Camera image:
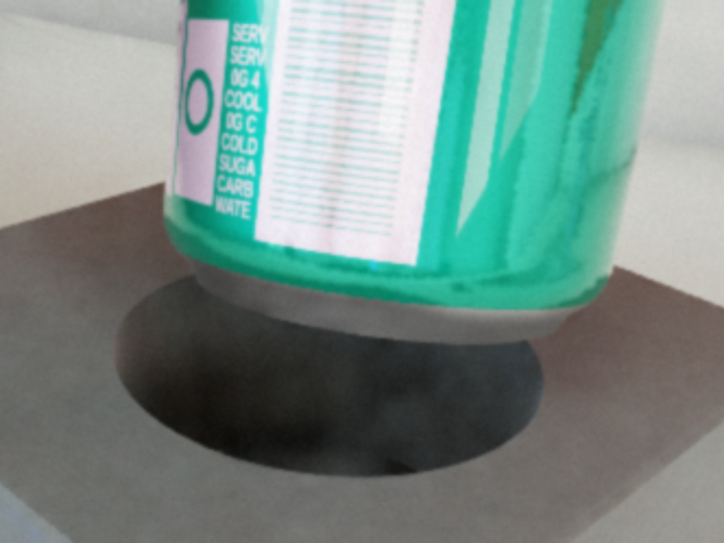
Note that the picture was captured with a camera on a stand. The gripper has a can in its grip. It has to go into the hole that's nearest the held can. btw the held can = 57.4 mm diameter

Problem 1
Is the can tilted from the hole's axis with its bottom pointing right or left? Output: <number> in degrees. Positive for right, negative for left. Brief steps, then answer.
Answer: Bottom at (376, 299)
30 mm back along its center line: (409, 61)
If it were straight, that would be at (405, 69)
The difference has a component of 4.5 px right
At about 8.36 px/mm, that's 4.5 / 8.36 = 0.5 mm
Its top leans asin(0.5 / 30) = 1° that way, so its bottom points left
=> -1
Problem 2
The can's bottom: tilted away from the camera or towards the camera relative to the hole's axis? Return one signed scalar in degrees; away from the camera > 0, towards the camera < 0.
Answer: -16
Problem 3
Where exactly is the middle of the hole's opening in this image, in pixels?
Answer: (328, 350)
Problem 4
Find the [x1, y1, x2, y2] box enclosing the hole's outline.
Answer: [114, 259, 543, 476]
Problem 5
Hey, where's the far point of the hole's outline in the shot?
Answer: (341, 261)
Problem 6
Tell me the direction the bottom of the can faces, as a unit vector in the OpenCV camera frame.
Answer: [-0.11, 0.95, 0.30]
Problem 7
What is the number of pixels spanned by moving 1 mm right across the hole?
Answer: 7.4
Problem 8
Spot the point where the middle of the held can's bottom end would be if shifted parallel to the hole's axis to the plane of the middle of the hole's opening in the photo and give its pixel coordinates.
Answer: (369, 353)
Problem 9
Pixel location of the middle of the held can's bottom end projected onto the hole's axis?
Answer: (334, 296)
